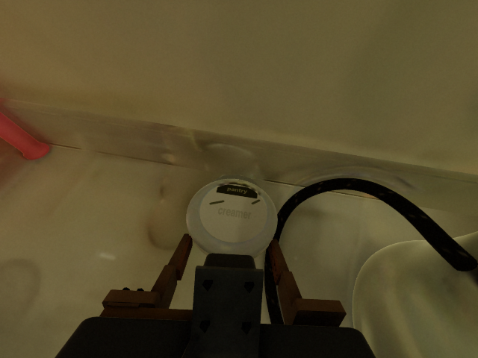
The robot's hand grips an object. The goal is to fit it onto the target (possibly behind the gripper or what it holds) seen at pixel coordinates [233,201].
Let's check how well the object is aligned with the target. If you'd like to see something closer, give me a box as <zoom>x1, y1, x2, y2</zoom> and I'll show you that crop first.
<zoom>110, 148, 320, 358</zoom>
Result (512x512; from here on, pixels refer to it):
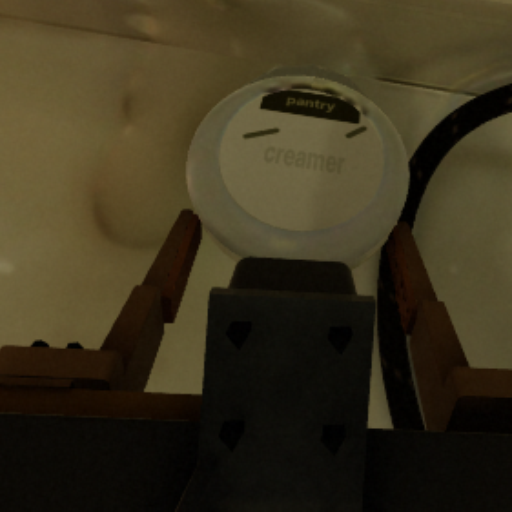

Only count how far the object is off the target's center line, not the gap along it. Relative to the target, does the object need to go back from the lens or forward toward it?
Back from the lens, 28.2 mm.

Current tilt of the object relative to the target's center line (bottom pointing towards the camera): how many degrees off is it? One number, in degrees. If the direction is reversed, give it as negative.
10.9

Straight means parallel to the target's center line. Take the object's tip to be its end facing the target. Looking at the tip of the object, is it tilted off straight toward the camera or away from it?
Toward
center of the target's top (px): [302, 130]
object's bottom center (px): [299, 172]
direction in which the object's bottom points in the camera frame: [-0.07, 0.67, 0.74]
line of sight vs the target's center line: 23.8 degrees
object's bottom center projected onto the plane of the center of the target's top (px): [298, 185]
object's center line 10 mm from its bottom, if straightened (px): [300, 165]
